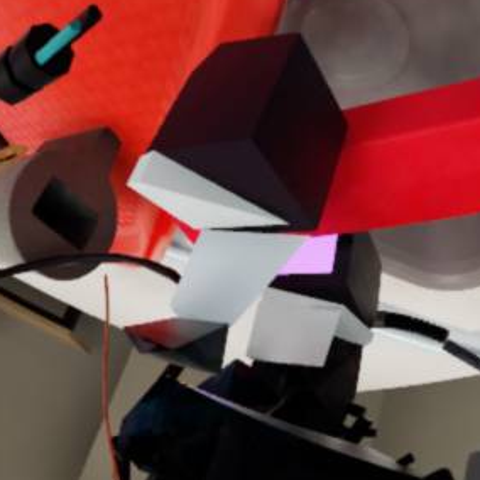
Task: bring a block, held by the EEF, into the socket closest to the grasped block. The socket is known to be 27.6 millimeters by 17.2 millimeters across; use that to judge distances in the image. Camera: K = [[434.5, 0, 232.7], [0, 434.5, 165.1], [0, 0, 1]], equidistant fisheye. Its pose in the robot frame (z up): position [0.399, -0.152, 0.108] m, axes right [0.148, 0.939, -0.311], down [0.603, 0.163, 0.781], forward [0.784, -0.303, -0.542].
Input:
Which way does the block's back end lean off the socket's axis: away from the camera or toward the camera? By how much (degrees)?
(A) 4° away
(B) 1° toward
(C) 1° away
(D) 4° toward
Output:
A
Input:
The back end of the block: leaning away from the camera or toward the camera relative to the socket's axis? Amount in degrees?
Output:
Away, 4°
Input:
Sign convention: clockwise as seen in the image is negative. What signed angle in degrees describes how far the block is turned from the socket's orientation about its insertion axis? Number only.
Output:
-9
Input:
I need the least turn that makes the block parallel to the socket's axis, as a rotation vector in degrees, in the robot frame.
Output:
[6, 3, 0]
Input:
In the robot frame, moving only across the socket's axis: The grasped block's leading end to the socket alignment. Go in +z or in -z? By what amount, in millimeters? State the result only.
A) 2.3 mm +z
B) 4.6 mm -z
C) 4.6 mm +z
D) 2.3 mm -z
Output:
A
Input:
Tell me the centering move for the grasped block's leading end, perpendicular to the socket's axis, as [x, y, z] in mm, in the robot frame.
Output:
[2.0, 0.8, 2.3]
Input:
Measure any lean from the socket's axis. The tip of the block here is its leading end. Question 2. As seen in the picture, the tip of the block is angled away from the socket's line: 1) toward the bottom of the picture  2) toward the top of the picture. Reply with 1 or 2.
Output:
1
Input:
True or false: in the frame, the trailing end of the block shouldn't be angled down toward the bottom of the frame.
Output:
False
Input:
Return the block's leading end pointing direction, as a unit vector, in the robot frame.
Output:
[0.39, -0.91, 0.12]
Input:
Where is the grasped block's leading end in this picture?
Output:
(182, 202)
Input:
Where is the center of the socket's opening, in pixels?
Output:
(67, 214)
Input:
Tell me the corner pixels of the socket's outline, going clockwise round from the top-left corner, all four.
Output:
(53, 174), (101, 216), (82, 253), (30, 211)
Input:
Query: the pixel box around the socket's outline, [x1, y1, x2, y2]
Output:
[30, 174, 101, 253]
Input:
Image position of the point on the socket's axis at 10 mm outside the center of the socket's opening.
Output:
(82, 214)
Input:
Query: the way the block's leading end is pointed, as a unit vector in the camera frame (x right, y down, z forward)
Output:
[-0.84, 0.18, 0.52]
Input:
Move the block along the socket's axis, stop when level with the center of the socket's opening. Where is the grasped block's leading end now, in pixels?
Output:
(66, 206)
